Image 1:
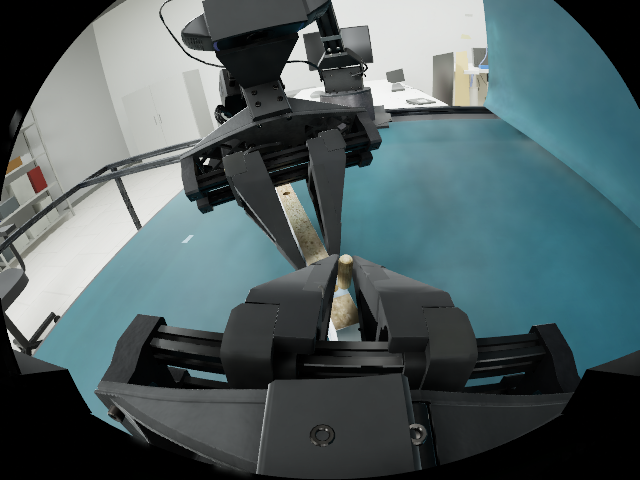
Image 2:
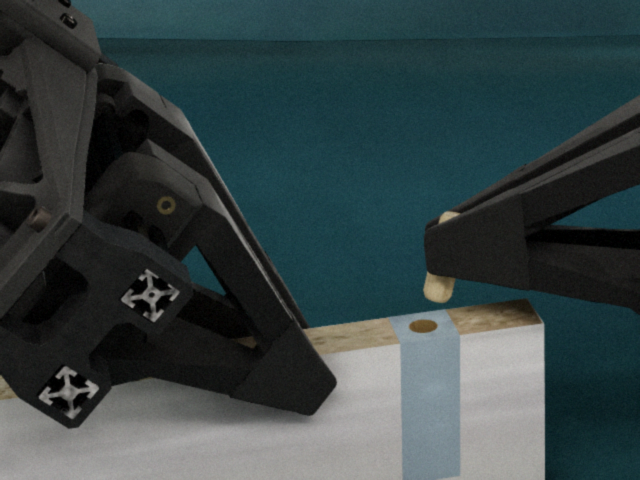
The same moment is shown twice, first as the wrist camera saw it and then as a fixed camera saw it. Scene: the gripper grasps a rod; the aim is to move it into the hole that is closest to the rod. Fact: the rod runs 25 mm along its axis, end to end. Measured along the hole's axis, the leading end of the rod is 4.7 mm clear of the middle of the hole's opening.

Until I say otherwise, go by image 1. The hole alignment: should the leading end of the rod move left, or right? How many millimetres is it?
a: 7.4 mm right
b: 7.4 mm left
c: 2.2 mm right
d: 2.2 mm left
b
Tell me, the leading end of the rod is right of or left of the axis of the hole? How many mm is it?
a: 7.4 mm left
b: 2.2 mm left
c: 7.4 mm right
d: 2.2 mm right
c
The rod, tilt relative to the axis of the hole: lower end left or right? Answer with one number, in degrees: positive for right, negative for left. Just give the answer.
-7
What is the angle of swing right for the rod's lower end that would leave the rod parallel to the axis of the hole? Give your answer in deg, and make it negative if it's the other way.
7
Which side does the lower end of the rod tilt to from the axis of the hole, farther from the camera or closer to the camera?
farther
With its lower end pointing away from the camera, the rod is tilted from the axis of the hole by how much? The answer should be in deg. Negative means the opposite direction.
15
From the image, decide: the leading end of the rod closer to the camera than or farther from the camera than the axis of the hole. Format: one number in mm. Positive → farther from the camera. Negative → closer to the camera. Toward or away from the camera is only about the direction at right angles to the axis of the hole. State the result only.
-4.1
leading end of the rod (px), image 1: (343, 285)
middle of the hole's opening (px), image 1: (332, 288)
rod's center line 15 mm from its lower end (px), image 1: (345, 270)
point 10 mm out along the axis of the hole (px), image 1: (329, 276)
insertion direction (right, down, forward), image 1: [0.17, 0.82, 0.54]
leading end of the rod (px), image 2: (436, 298)
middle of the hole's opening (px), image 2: (423, 326)
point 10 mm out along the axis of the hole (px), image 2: (421, 294)
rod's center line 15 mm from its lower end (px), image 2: (447, 248)
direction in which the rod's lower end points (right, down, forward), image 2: [-0.20, 0.93, 0.30]
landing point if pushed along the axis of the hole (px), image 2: (436, 313)
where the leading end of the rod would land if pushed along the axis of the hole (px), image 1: (344, 290)
